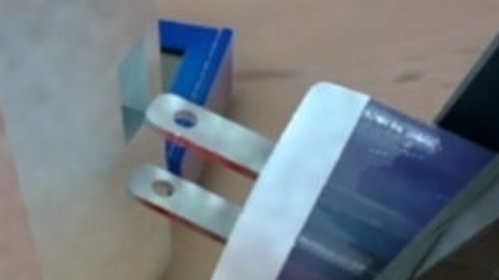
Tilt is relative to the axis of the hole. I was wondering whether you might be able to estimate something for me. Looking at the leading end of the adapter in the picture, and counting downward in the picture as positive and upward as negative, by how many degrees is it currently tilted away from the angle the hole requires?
-5°
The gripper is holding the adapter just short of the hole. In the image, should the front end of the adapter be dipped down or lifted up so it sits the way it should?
down
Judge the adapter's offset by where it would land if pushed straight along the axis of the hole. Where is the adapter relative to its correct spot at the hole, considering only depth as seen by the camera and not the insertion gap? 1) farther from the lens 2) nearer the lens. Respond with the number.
2
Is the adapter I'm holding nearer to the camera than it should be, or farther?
It's nearer than it should be.
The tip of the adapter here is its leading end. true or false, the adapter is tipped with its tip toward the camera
true
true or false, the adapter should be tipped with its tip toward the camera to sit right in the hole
false
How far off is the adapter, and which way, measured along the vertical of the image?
6 mm toward the bottom
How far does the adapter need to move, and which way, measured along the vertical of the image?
6 mm toward the top
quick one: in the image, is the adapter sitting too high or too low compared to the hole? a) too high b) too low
b
